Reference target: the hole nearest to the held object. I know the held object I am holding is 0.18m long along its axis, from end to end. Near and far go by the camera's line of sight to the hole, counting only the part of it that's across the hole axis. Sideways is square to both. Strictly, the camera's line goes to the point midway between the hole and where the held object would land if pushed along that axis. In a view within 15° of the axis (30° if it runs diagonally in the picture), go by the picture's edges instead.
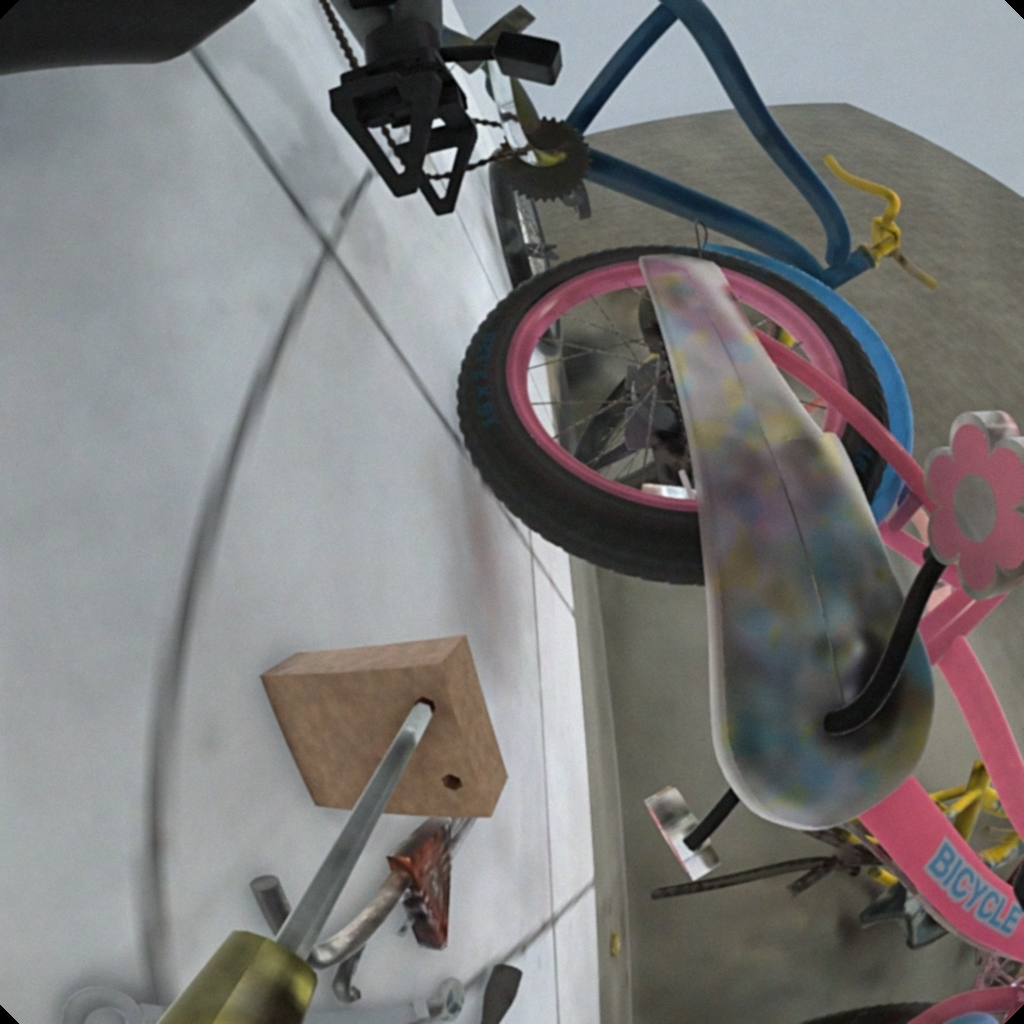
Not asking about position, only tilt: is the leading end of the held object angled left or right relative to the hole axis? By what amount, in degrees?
7° left

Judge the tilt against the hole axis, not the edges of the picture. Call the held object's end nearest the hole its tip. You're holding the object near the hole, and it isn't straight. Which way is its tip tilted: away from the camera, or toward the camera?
away

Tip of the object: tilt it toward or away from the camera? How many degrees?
Toward, 8°

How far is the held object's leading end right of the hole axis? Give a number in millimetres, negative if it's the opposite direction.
0.2
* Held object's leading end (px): (422, 711)
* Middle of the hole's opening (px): (425, 706)
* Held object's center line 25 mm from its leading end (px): (402, 752)
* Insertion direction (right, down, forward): [0.23, -0.13, 0.96]
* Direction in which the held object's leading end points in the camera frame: [0.06, -0.09, 0.99]
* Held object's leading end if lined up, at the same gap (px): (421, 710)
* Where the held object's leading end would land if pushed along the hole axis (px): (426, 706)
